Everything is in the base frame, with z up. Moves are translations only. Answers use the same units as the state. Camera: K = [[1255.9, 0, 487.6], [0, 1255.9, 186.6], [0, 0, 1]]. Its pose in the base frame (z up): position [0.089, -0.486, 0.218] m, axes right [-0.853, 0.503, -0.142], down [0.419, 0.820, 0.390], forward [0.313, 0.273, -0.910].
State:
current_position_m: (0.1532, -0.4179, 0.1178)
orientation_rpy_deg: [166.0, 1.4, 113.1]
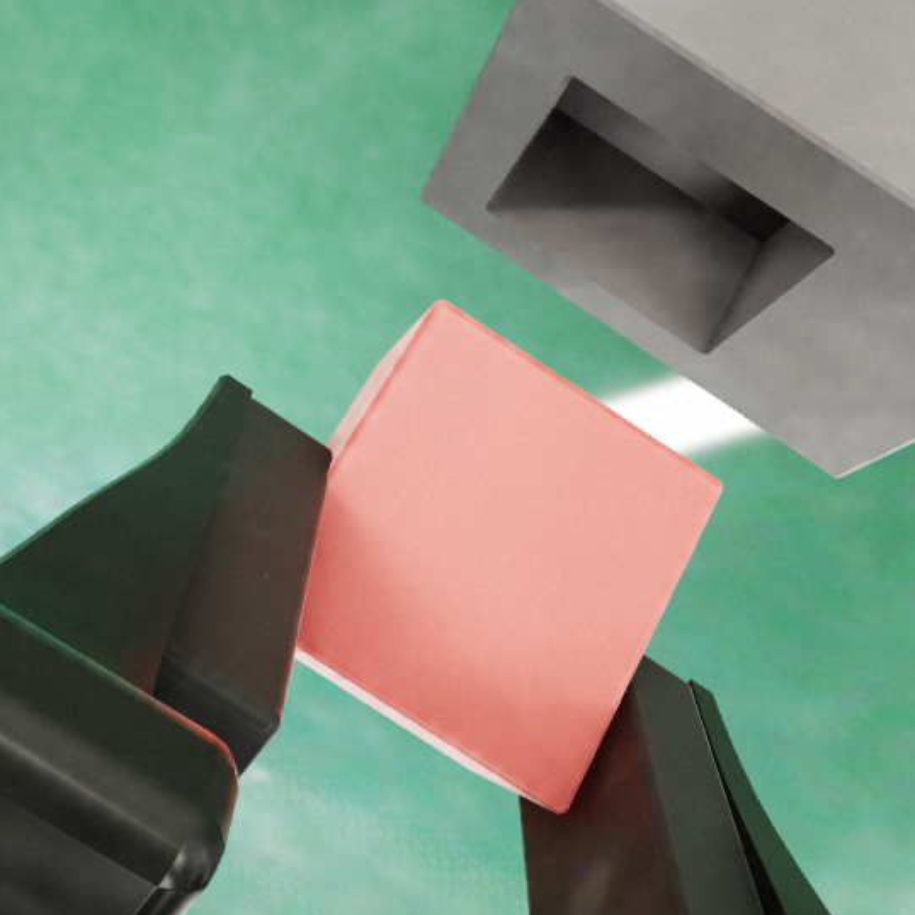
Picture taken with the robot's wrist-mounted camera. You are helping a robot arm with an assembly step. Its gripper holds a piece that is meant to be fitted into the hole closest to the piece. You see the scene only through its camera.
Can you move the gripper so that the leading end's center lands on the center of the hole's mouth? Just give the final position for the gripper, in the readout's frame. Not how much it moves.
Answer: (0.1371, -0.4240, 0.0944)
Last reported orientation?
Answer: [166.0, 1.4, 113.1]
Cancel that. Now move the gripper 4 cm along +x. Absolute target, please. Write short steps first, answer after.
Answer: Now at (0.1532, -0.4179, 0.1178)
Move by (0.0400, 0.0000, 0.0000)
x: 0.1532 + 0.0400 = 0.1932
y: -0.4179 + 0.0000 = -0.4179
z: 0.1178 + 0.0000 = 0.1178
Answer: (0.1932, -0.4179, 0.1178)
